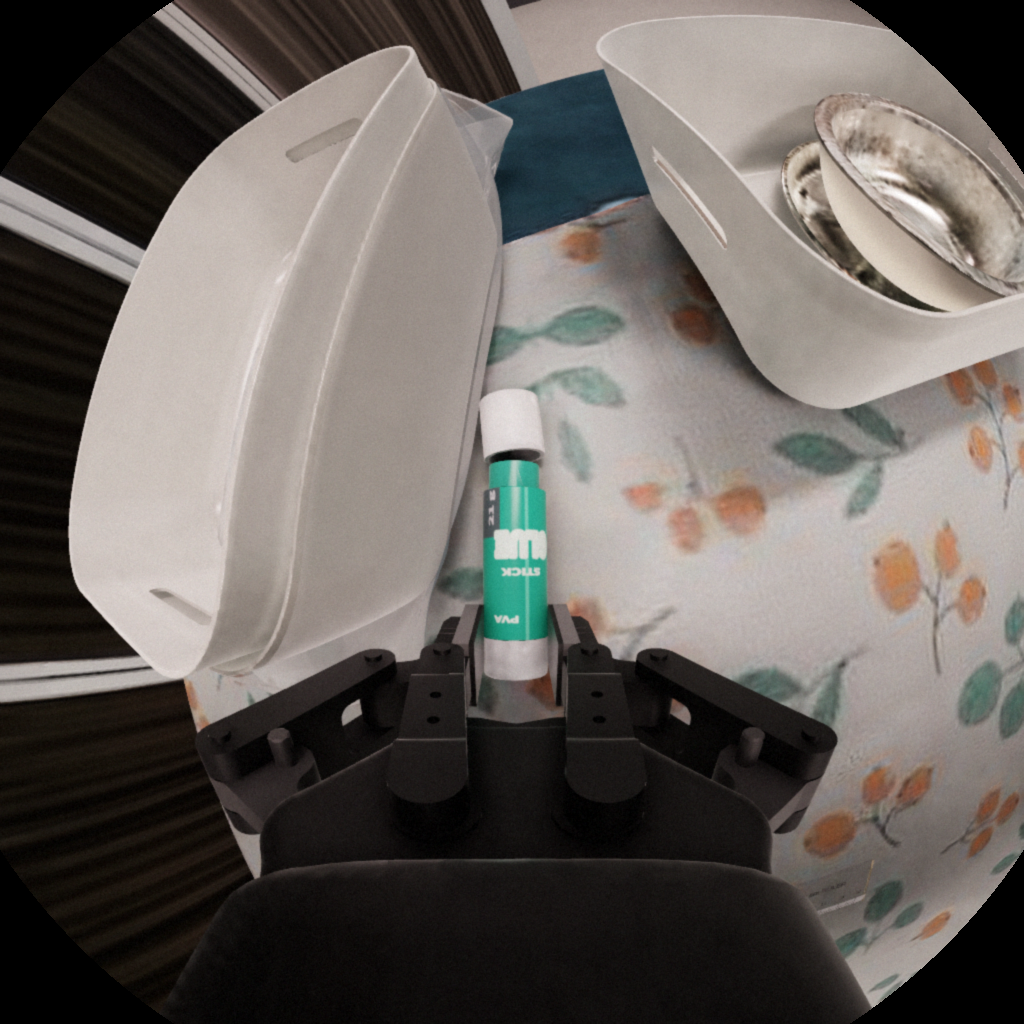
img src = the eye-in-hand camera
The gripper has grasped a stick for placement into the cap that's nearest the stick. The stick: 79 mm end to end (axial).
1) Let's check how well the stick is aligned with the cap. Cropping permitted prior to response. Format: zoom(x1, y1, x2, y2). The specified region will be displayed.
zoom(350, 410, 590, 650)
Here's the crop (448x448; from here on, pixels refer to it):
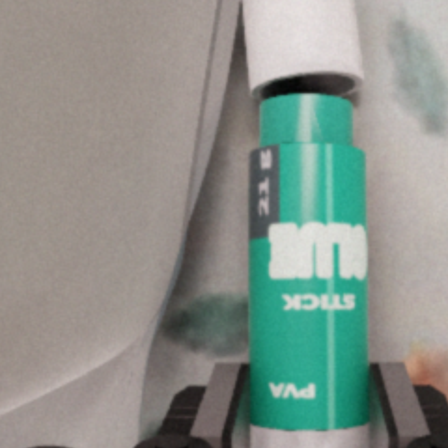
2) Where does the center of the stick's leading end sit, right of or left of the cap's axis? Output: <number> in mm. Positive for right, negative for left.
-0.6
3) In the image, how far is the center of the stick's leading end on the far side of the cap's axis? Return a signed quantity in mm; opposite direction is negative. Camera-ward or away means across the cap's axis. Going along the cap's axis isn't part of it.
-1.9
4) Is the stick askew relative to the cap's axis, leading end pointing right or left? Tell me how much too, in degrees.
5.4° right
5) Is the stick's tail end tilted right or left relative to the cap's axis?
left
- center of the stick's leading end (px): x=306, y=105
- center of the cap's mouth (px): x=307, y=89
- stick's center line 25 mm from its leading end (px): x=307, y=225
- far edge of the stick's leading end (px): x=307, y=117
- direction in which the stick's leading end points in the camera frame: [-0.01, -0.99, 0.15]
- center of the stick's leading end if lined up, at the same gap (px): x=309, y=107
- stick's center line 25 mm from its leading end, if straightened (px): x=319, y=225
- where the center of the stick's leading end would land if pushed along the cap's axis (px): x=304, y=87
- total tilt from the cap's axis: 5.5°
